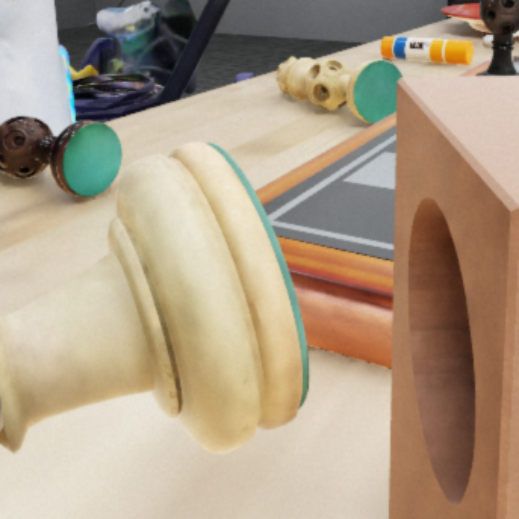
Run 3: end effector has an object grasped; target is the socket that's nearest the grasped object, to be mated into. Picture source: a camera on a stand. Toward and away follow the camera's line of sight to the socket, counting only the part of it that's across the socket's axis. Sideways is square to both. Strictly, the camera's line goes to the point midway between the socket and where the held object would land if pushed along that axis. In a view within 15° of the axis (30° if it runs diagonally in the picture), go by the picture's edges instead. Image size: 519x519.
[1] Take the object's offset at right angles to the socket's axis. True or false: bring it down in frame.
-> True

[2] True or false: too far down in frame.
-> False

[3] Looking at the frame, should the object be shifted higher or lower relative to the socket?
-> Lower

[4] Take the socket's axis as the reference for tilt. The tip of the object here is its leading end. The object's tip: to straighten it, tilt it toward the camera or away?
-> Toward, by 17°.

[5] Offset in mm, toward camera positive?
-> 3.7 mm

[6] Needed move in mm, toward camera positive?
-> -3.7 mm

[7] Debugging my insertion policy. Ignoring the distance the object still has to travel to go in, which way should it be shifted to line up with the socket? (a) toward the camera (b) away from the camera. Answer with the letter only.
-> b

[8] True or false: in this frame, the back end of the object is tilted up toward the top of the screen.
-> False

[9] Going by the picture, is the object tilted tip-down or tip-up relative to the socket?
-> tip-up
